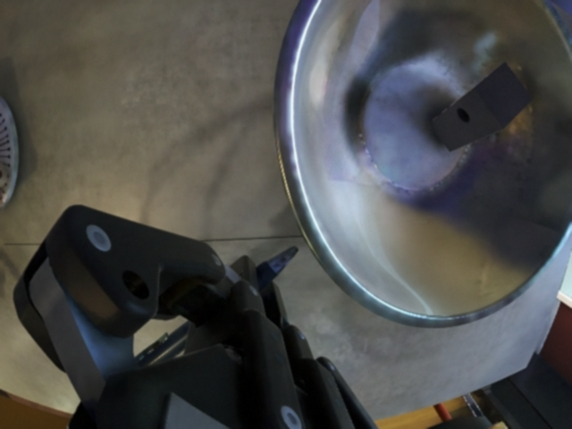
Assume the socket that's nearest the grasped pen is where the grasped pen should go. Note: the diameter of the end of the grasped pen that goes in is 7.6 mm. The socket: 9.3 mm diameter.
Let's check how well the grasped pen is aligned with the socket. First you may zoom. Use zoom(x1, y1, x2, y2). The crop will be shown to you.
zoom(190, 70, 510, 390)
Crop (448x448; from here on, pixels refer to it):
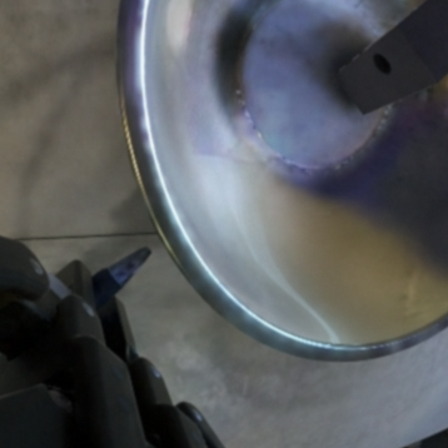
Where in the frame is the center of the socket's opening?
(382, 64)
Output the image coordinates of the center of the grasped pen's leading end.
(149, 249)
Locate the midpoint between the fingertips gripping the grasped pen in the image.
(77, 299)
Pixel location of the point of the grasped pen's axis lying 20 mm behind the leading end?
(104, 285)
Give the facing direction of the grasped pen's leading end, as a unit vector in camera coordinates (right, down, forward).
[0.77, -0.64, -0.01]
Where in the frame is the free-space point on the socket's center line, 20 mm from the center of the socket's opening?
(349, 92)
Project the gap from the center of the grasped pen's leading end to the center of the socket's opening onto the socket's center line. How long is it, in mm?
112.5 mm
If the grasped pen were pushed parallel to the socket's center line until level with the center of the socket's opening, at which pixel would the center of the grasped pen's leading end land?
(385, 59)
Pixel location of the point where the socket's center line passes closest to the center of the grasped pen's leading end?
(151, 249)
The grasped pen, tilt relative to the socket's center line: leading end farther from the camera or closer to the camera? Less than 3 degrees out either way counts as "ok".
Farther
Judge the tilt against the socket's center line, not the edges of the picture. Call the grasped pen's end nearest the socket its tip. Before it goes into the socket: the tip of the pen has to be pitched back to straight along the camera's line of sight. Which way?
Toward the lens
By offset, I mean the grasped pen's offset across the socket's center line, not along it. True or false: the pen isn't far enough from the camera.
True
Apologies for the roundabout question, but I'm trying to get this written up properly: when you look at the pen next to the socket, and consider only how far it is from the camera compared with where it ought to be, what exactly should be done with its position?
Move it farther from the camera
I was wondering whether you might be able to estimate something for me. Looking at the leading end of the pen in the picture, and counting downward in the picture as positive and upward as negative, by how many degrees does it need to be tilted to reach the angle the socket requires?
+2°
